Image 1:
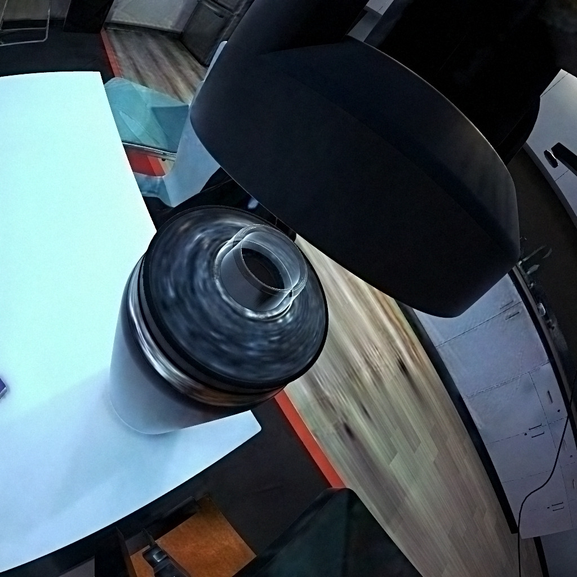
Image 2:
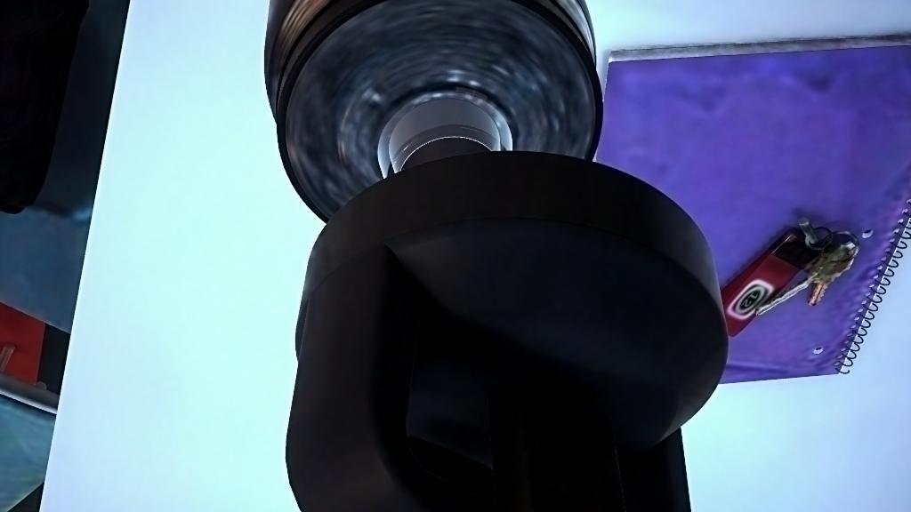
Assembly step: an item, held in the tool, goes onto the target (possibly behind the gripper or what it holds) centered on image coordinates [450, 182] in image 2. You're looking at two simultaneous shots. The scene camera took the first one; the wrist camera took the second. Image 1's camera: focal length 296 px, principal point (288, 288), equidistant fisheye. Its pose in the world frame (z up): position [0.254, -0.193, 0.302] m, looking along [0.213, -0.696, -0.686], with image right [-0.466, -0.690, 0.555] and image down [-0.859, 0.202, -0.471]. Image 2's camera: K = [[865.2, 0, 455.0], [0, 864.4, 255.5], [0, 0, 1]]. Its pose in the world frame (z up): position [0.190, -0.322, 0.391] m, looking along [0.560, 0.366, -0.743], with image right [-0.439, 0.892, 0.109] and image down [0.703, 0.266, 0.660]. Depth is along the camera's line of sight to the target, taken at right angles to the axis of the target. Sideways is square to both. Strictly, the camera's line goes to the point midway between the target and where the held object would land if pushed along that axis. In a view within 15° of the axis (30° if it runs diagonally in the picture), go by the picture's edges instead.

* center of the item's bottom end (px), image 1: (347, 183)
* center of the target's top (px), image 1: (273, 257)
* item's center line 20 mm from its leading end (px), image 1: (400, 116)
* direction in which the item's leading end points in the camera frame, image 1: [-0.52, 0.63, 0.58]
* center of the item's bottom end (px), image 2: (508, 300)
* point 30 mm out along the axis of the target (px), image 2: (466, 274)
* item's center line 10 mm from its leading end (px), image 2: (508, 344)
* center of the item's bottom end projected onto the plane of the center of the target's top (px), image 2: (481, 179)
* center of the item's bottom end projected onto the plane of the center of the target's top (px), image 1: (263, 268)

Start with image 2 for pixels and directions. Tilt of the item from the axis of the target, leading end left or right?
right

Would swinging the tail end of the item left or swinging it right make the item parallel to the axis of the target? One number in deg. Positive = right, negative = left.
+10

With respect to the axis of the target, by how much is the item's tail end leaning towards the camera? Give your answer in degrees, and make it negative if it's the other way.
-6

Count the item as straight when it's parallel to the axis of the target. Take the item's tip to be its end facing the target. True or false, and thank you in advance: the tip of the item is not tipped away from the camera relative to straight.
True
